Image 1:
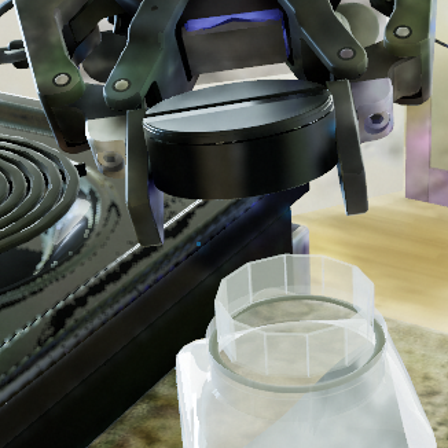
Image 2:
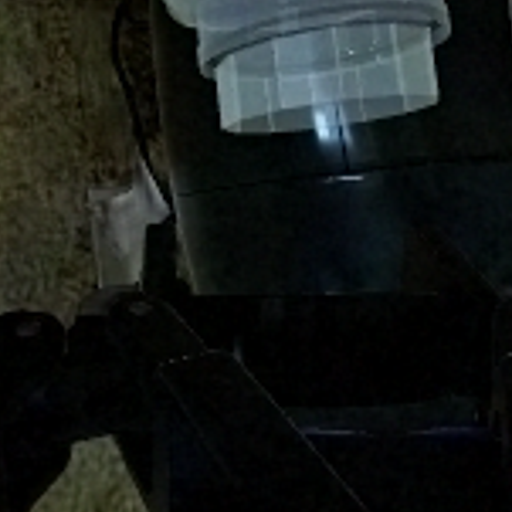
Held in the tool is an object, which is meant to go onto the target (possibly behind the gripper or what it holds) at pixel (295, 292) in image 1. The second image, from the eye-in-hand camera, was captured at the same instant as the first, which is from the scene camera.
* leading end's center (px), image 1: (247, 167)
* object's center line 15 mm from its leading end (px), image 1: (239, 118)
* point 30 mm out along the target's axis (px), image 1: (291, 205)
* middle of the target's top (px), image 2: (328, 116)
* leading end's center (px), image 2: (302, 295)
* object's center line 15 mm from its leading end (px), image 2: (306, 368)
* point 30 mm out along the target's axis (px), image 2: (345, 246)
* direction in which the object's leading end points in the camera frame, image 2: [-0.01, -0.98, 0.20]
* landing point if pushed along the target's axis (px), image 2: (280, 117)
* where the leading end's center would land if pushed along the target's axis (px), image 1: (254, 281)

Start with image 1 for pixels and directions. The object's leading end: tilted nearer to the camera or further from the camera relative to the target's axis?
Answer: nearer

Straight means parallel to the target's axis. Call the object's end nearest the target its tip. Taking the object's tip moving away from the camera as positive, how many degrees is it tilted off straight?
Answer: -7°

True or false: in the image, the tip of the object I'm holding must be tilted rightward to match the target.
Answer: False

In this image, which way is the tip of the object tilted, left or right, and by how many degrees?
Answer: Right, 5 degrees

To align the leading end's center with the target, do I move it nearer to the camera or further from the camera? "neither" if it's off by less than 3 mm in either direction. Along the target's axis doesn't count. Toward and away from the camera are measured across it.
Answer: nearer

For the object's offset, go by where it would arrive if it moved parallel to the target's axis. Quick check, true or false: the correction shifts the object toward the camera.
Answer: True
